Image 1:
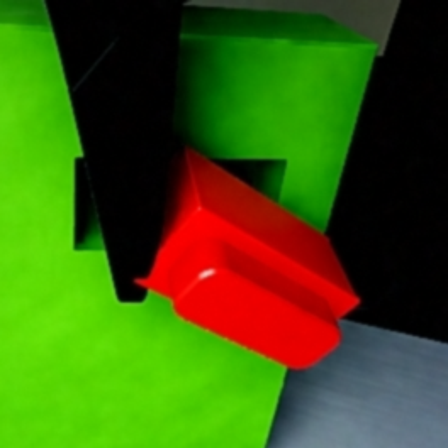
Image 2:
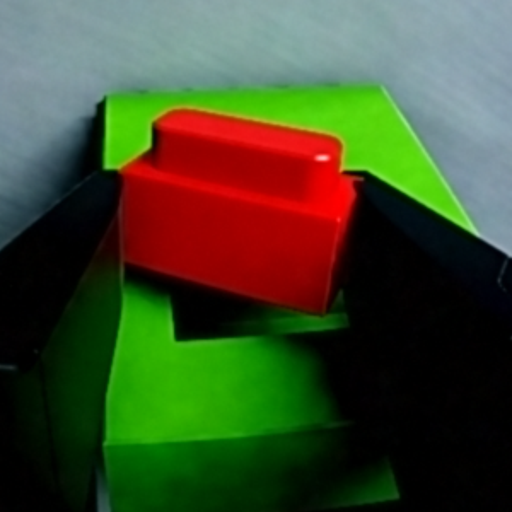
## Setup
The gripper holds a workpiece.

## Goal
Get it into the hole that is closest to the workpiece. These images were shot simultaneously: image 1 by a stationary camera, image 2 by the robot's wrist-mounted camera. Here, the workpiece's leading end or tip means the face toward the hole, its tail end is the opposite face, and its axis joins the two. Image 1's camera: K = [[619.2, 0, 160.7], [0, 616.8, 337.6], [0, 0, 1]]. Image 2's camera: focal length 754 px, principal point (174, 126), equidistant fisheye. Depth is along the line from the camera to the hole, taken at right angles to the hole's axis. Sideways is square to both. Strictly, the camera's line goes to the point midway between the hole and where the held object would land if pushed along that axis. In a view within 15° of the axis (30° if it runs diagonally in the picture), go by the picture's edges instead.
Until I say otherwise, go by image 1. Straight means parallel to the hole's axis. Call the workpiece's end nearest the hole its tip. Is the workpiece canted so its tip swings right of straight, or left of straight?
Right
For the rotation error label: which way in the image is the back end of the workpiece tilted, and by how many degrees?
Left, 7°
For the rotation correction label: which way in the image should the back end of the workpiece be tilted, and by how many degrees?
Right, 7°
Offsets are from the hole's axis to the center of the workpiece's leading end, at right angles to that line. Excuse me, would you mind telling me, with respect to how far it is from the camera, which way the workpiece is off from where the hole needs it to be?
Too far from the camera
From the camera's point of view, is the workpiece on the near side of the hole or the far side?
The far side.
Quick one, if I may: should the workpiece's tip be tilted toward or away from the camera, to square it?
Away
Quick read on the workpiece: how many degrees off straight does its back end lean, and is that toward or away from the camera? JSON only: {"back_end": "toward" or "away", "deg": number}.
{"back_end": "away", "deg": 7}
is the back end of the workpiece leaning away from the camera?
yes
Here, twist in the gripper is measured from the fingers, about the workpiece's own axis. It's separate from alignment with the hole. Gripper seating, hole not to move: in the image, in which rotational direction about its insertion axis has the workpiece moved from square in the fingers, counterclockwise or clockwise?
Clockwise
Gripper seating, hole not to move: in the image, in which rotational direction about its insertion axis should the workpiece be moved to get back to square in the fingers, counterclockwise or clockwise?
Counterclockwise
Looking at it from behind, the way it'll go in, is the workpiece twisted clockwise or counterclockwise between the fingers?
clockwise
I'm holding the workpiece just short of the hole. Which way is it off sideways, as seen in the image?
Right.
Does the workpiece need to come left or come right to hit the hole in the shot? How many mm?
Left, 5.9 mm
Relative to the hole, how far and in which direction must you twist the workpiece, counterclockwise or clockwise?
Twist it 31° counterclockwise.
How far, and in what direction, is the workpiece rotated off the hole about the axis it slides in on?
31 degrees clockwise
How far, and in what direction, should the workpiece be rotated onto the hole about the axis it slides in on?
31 degrees counterclockwise
